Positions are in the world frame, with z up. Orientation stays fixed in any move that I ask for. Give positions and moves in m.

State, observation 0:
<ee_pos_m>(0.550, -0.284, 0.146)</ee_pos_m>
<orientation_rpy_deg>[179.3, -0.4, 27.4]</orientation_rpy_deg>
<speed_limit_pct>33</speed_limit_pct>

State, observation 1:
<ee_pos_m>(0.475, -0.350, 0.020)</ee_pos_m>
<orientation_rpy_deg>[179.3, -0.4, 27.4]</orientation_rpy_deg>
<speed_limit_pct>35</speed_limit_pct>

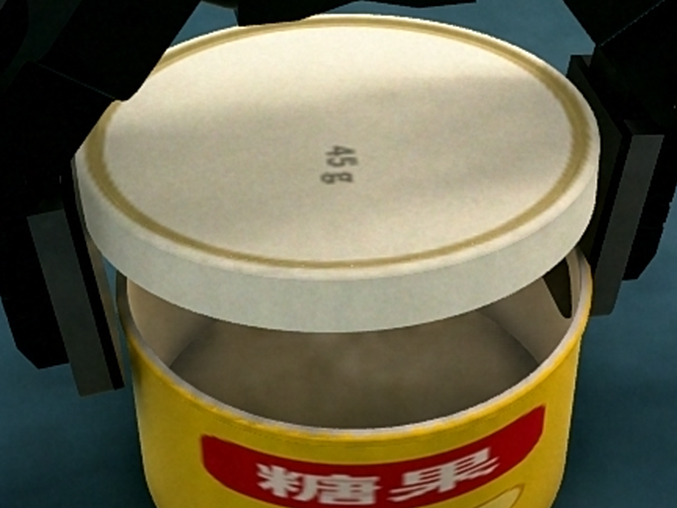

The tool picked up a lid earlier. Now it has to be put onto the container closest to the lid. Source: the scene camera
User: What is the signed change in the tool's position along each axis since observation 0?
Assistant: (-0.075, -0.066, -0.126)
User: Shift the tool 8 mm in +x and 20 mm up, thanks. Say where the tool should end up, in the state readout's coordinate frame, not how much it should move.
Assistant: (0.483, -0.350, 0.040)
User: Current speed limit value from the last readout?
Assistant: 35%
